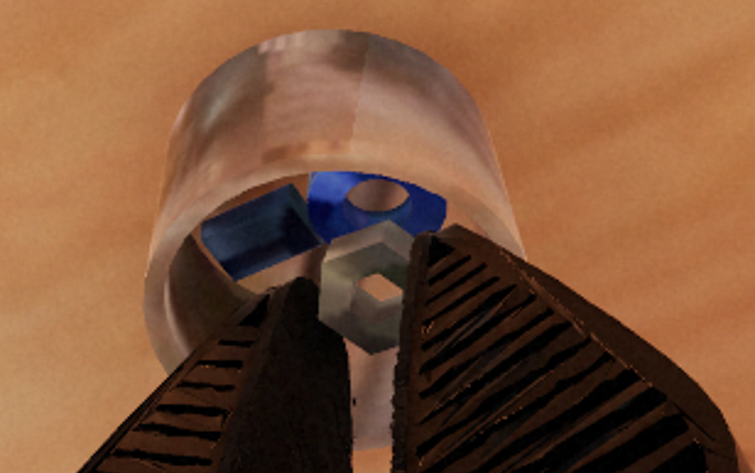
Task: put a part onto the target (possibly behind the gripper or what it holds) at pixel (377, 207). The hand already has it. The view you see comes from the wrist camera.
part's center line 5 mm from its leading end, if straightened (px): (383, 309)
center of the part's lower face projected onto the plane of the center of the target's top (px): (384, 162)
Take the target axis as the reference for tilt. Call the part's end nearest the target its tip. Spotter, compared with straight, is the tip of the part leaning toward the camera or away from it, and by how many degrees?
Away from the camera, 14°
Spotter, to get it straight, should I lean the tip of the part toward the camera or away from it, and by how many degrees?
Toward the camera, 14°
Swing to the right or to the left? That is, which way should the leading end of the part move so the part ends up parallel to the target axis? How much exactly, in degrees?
9° left
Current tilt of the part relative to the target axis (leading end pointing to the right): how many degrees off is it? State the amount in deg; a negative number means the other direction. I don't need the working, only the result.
9
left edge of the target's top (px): (306, 206)
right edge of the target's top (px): (447, 208)
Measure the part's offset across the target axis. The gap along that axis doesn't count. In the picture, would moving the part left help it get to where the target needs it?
Yes
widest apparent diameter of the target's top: 140 px
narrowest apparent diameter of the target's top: 109 px
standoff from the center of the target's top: 18.9 mm
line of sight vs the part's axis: 29°
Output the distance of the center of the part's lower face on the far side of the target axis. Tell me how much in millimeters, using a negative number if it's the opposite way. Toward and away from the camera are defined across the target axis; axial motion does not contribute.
-6.4
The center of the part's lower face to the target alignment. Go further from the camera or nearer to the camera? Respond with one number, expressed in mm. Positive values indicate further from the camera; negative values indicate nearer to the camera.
6.4
